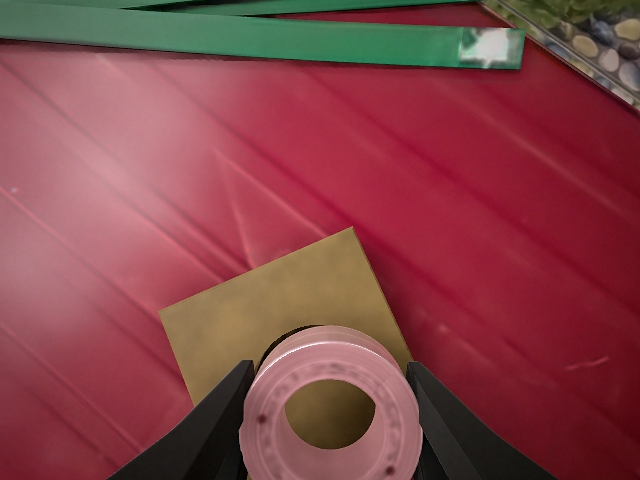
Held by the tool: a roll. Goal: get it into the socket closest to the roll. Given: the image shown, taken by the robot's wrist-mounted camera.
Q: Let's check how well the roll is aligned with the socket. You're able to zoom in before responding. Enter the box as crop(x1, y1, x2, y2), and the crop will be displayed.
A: crop(190, 230, 440, 480)
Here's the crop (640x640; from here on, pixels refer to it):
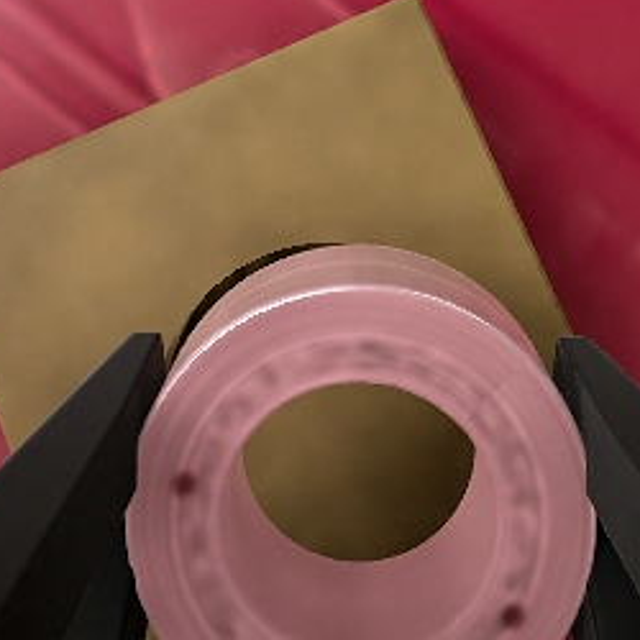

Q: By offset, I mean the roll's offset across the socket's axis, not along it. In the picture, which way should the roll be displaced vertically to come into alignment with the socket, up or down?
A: Down

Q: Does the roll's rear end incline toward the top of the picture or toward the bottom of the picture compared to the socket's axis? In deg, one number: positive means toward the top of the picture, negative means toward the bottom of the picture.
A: -8

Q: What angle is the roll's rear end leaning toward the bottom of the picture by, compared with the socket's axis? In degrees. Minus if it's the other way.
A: 8

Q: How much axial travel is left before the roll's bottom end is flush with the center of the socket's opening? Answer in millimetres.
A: Unclear when looking along the axis: about 15 to 29 mm. A side view would help.
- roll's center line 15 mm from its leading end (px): [359, 513]
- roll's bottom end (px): [358, 443]
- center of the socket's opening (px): [329, 423]

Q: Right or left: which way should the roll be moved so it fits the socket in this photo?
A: left

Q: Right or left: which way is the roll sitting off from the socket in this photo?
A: right
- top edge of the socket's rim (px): [329, 242]
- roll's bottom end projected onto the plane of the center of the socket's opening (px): [354, 404]
